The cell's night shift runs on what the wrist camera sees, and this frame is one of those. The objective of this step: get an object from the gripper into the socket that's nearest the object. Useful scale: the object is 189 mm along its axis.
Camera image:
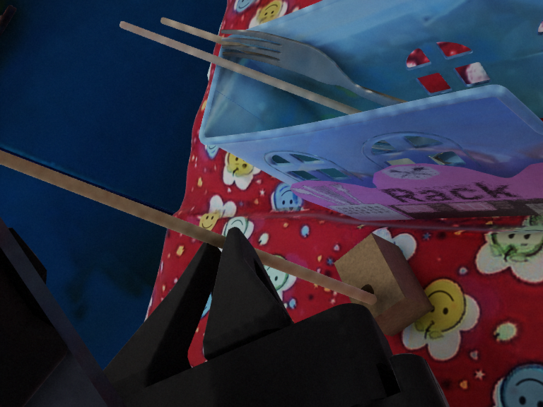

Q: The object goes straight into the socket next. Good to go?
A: Not yet. Move the object 2.2 mm up in the image and 6.7 mm away from the camera. Then guide it straight in.

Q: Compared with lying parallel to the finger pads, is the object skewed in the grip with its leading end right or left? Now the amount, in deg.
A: 20° right
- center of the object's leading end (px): (373, 299)
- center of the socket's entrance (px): (366, 292)
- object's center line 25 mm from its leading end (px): (343, 288)
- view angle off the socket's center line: 36°
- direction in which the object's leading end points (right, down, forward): [0.68, 0.34, 0.65]
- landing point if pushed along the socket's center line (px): (375, 300)
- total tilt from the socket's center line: 1°
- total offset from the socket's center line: 7.0 mm
